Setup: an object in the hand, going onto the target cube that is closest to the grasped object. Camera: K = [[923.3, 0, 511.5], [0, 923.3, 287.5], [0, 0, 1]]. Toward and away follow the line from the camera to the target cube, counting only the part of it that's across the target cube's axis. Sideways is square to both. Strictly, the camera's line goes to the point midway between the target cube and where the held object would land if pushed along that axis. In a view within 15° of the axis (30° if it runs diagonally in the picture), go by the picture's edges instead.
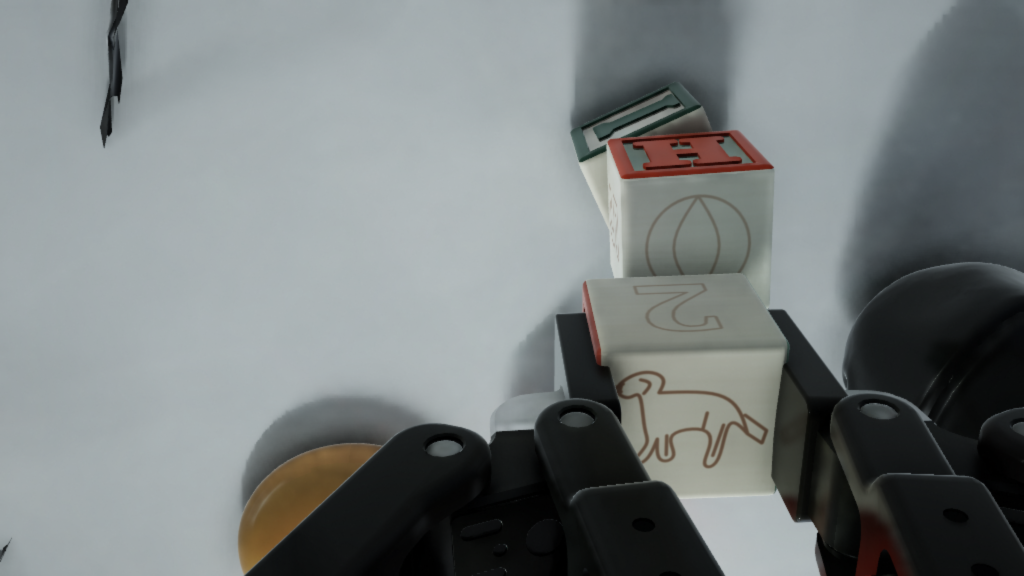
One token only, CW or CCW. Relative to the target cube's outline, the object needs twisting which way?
CCW
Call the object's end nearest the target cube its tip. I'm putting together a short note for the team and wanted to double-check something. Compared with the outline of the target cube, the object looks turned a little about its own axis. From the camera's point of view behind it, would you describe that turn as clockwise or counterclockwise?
Clockwise
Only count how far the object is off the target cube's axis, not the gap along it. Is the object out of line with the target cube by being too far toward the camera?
No
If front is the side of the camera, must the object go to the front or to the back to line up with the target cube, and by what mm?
To the front, 12.0 mm.
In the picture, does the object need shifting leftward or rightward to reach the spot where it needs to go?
It needs shifting rightward.
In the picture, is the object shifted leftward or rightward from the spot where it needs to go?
It's shifted leftward.
